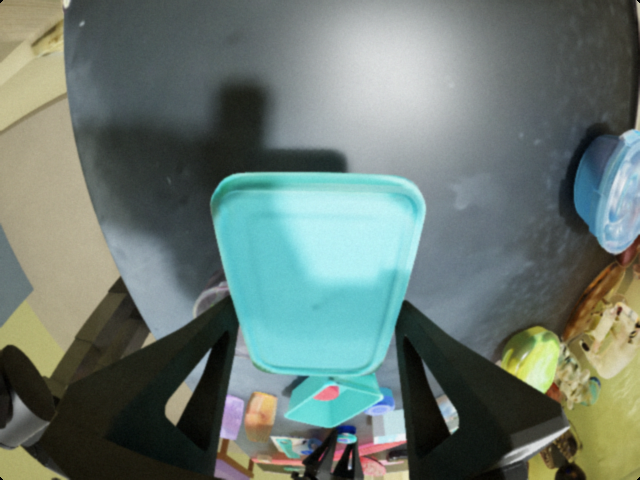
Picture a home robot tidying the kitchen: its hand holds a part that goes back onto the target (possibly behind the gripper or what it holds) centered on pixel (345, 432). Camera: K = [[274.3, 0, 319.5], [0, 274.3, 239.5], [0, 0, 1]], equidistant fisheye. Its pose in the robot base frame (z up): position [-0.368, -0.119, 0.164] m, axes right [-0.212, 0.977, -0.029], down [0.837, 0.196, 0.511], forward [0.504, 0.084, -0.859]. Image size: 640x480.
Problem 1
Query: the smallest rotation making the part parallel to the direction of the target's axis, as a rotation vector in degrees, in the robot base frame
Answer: [-9, 0, 0]
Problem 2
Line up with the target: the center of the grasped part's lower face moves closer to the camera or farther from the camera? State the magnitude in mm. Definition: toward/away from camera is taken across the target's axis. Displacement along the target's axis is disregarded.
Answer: Unclear from this view: probably between 17.0 mm closer and 6.0 mm farther. A closer look or another angle would help.
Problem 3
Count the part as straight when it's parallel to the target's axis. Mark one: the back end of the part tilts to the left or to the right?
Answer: left
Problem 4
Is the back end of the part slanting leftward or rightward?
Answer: It slants leftward.
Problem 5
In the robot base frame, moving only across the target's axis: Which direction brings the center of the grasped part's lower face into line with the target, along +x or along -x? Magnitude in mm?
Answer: Can't tell exactly from this view: somewhere between 8.0 mm -x and 9.0 mm +x. I'd look again from closer, or from another side.
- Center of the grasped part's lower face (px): (345,436)
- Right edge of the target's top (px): (356,432)
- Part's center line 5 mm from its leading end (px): (344,439)
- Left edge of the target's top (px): (334,433)
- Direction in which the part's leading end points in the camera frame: [0.18, -0.47, 0.86]
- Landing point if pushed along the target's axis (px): (345,433)
